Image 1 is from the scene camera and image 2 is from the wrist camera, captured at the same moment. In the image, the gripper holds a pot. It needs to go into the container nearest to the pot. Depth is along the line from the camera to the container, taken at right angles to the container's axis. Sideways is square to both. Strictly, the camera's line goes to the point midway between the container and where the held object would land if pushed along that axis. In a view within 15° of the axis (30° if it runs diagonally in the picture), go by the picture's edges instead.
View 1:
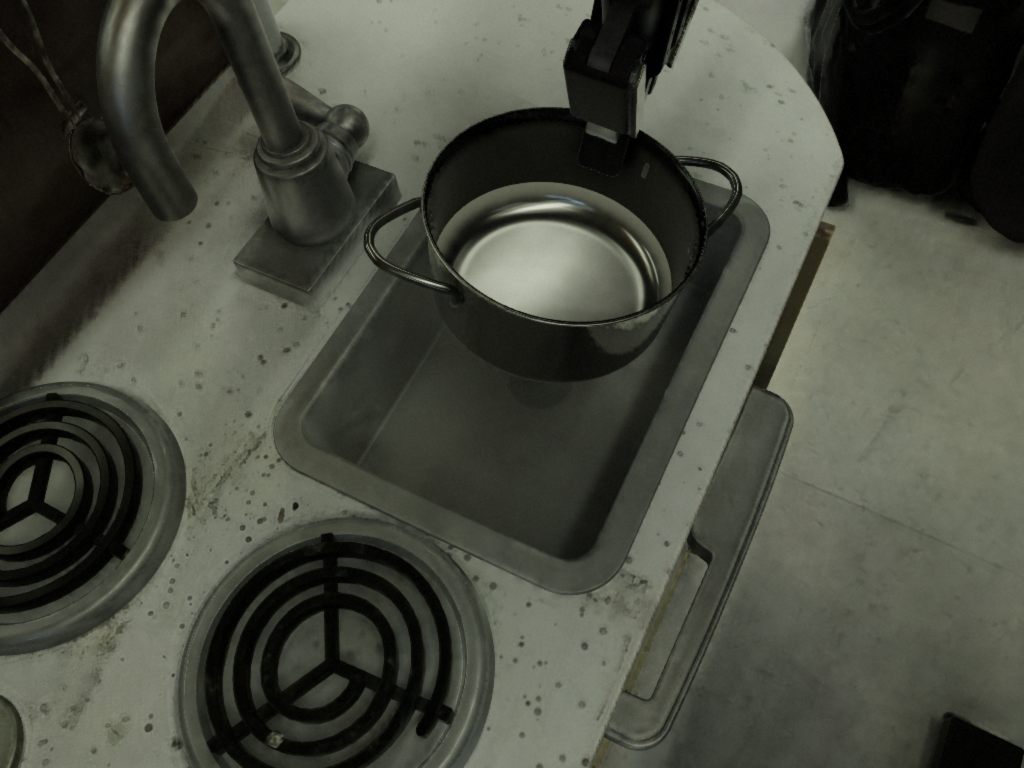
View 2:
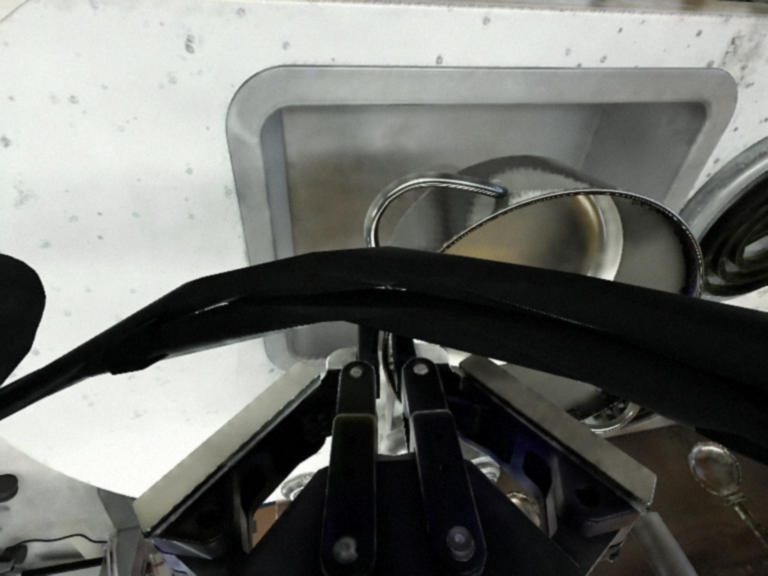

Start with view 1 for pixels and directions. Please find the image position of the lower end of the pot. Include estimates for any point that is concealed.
[549, 290]
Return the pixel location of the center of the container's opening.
[534, 318]
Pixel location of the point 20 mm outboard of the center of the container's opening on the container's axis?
[533, 296]
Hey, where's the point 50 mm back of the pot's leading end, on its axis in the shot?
[563, 223]
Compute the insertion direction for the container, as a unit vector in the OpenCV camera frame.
[0.05, 0.49, 0.87]
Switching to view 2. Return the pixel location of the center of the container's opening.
[478, 247]
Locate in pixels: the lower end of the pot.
[492, 262]
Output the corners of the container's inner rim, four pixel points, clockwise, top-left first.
[254, 106], [718, 100], [599, 323], [289, 364]
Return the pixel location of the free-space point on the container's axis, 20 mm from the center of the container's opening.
[492, 268]
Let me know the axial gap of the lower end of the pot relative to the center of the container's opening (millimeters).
23.9 mm
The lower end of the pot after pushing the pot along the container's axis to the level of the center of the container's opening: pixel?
[474, 237]
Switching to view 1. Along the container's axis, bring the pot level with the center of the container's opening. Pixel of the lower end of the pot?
[549, 317]
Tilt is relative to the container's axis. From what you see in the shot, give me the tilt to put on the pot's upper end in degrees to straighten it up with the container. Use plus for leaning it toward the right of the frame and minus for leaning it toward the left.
-8°
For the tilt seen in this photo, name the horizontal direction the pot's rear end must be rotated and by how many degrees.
Left, 8°
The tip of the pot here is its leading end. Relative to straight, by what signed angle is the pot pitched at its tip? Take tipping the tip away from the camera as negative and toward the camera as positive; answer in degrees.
+2°
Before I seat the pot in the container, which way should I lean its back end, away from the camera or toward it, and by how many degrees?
Toward the camera, by 2 degrees.
